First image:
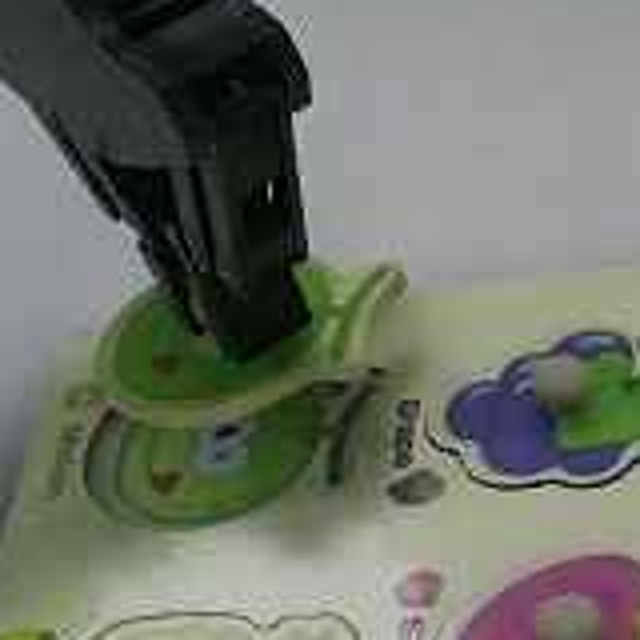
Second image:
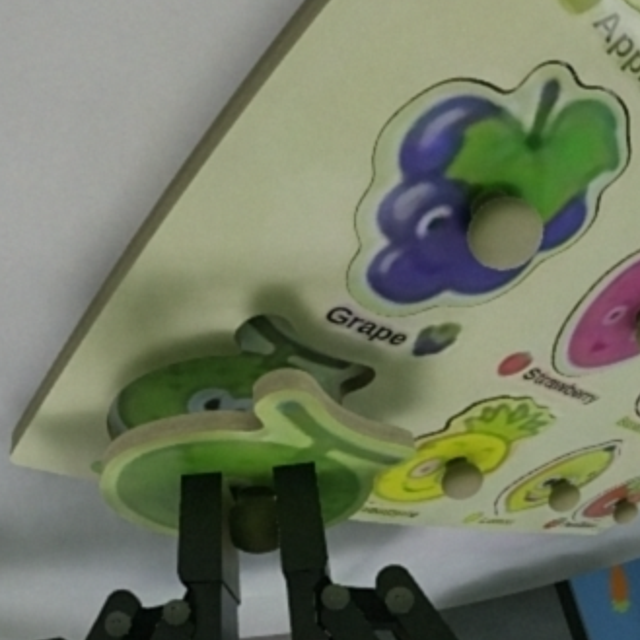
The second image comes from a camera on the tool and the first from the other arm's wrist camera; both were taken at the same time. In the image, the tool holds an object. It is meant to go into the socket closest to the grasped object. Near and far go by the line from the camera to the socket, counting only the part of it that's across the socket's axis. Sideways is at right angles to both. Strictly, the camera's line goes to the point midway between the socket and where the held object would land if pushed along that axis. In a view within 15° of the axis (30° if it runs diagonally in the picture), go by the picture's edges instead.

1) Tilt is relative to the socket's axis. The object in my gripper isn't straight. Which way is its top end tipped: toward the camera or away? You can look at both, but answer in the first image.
Away from the camera.
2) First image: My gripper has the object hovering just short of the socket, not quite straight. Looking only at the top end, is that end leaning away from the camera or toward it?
Away from the camera.
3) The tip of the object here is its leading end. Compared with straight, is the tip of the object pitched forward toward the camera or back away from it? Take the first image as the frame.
The tip is pitched forward toward the camera.
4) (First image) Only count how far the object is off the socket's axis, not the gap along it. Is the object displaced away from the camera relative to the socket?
Yes
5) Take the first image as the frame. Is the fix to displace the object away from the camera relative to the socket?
No
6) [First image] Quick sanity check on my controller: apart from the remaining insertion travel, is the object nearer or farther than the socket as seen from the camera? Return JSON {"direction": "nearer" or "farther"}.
{"direction": "farther"}
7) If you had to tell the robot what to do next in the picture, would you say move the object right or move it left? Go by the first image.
I'd say move it left.
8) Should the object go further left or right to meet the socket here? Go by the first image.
left
